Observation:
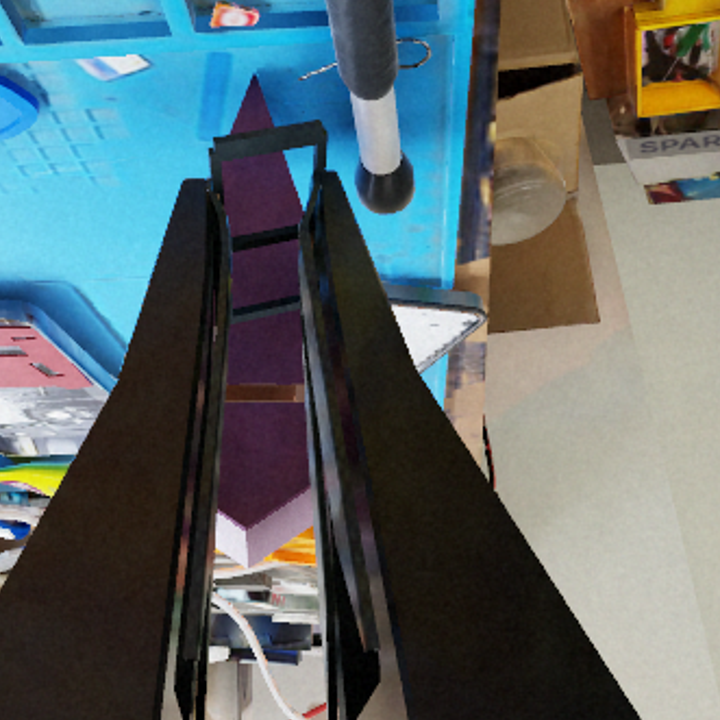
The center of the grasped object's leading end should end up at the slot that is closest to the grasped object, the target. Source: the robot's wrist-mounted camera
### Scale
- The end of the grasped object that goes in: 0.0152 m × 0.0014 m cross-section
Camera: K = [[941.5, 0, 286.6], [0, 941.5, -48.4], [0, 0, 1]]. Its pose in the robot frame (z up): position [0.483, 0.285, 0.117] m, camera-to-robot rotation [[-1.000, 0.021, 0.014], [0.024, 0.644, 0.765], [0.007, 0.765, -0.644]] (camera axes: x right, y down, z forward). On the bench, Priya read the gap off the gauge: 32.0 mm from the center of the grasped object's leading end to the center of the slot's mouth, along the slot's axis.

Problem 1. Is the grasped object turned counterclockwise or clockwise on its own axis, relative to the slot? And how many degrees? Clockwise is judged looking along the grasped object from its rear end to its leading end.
15.2 deg counterclockwise

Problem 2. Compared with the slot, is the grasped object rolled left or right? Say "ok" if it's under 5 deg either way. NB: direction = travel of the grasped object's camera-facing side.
Right

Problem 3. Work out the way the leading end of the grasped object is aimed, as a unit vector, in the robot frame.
[0.03, 0.92, 0.38]

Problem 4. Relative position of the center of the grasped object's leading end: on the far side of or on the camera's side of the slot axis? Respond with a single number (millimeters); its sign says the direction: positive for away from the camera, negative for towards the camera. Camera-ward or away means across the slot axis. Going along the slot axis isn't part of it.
2

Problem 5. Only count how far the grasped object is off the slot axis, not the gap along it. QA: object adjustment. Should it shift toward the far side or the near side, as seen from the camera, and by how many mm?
Near side, 2 mm

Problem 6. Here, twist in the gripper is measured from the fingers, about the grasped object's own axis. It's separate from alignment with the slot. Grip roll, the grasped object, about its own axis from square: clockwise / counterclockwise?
Counterclockwise

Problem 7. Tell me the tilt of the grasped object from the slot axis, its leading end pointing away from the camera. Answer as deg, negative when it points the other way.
-22.4

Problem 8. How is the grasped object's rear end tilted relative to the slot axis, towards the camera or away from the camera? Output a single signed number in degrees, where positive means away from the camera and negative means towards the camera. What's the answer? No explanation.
22.4

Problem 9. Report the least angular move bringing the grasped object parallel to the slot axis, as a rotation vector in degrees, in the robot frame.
[-22, 1, -1]

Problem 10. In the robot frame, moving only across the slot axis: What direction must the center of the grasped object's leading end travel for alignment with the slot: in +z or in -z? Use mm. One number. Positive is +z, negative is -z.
3

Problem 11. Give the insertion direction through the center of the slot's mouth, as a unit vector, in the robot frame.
[0.05, 1.00, 0.00]

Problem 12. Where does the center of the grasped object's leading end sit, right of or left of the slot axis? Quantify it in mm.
4 mm right

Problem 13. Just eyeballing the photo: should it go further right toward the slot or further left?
It should go further left.
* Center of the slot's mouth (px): (248, 393)
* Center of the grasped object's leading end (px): (270, 311)
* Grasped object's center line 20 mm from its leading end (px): (270, 206)
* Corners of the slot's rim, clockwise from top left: (200, 385), (295, 385), (296, 401), (199, 401)
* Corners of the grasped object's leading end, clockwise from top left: (221, 318), (315, 297), (317, 305), (224, 325)
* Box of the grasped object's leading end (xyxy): [221, 297, 317, 325]
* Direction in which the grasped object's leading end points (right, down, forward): [-0.01, 0.89, 0.46]
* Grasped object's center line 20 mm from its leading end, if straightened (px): (271, 257)
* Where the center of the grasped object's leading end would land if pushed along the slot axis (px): (268, 377)
